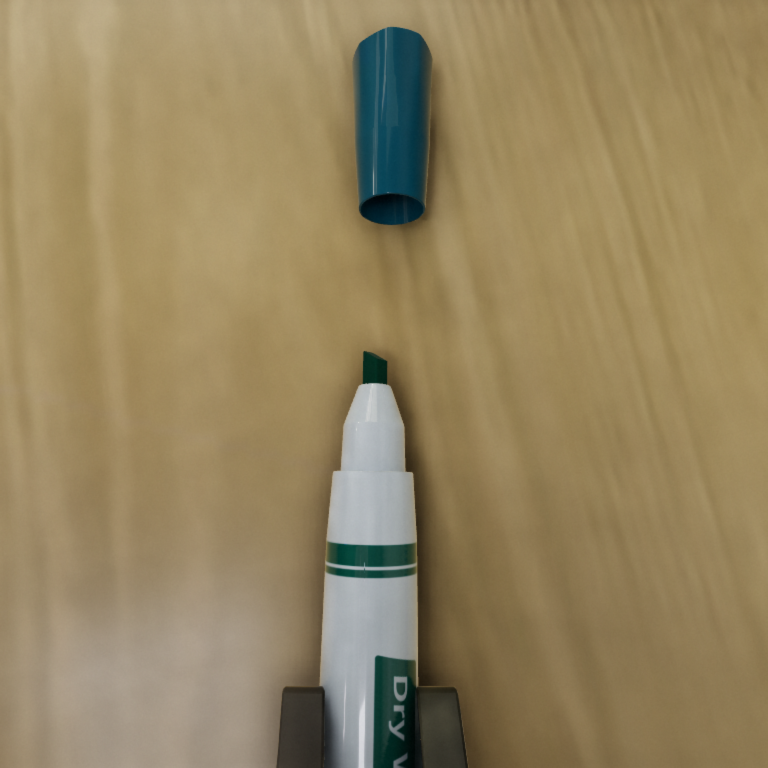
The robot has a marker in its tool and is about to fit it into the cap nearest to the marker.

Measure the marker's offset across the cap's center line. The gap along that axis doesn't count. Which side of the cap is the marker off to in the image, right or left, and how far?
Left, 4 mm
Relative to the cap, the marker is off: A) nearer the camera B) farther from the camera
B
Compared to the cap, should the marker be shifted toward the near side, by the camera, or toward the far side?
Toward the near side, 3 mm.
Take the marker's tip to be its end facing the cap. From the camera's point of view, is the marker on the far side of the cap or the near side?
The far side
